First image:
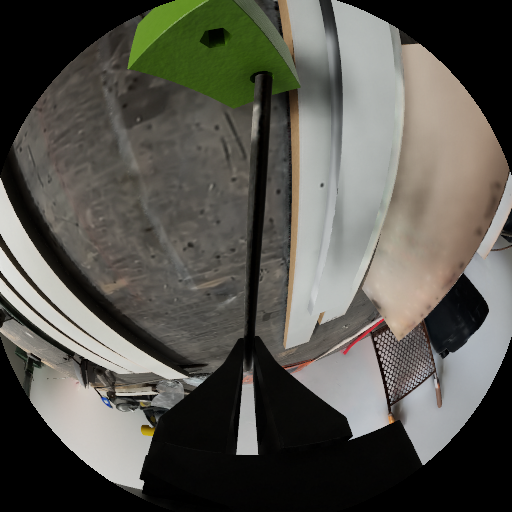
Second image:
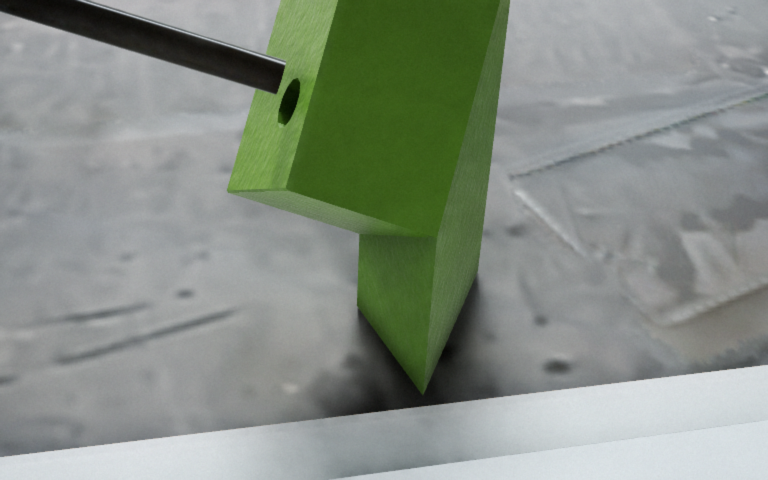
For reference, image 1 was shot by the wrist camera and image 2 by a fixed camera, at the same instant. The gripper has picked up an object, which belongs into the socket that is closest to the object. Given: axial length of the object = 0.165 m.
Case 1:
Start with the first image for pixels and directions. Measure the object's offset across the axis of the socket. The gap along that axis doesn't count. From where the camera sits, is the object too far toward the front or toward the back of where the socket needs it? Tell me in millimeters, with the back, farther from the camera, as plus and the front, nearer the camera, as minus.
-4.2 mm
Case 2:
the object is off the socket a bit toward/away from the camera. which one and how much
toward, 4.2 mm
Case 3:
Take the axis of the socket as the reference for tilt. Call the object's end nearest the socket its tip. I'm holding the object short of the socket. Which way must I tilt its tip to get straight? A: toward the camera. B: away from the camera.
B
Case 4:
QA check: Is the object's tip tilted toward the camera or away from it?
The tip is tilted 4.5° toward the camera.
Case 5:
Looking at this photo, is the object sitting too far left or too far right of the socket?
It's sitting too far right.
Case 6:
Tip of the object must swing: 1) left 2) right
1
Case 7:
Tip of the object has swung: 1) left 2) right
2
